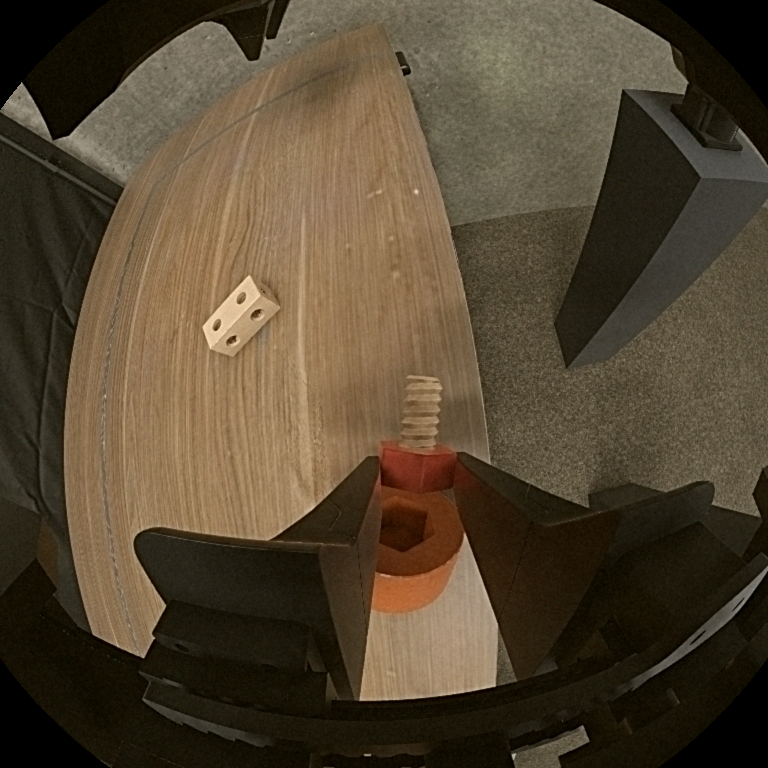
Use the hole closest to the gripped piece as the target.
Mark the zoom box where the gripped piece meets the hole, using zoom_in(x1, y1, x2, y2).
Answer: zoom_in(280, 290, 660, 670)
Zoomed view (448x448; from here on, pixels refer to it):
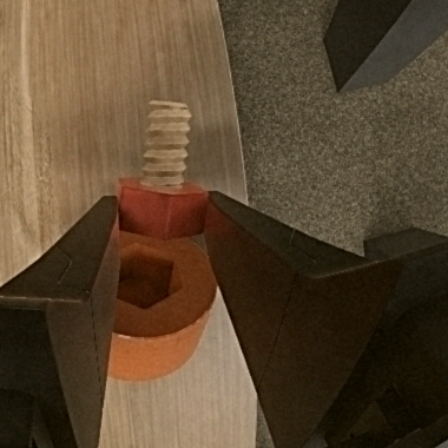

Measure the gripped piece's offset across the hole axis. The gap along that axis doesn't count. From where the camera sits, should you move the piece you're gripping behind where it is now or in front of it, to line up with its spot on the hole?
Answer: Behind

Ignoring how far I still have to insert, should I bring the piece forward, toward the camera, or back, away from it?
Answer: I should bring it back.

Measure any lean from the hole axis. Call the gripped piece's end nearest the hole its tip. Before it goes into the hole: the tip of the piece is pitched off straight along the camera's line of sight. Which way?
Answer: Toward the lens

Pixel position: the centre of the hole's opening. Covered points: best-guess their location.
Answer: [140, 273]

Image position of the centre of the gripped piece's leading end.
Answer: [156, 225]

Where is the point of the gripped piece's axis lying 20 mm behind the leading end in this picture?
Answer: [165, 157]

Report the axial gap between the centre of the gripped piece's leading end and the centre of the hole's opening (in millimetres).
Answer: 33.7 mm

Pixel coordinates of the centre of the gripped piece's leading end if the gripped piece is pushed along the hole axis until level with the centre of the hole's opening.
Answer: [146, 297]

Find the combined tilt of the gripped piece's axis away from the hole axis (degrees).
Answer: 25°

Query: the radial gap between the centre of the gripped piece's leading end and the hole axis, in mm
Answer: 11.3 mm
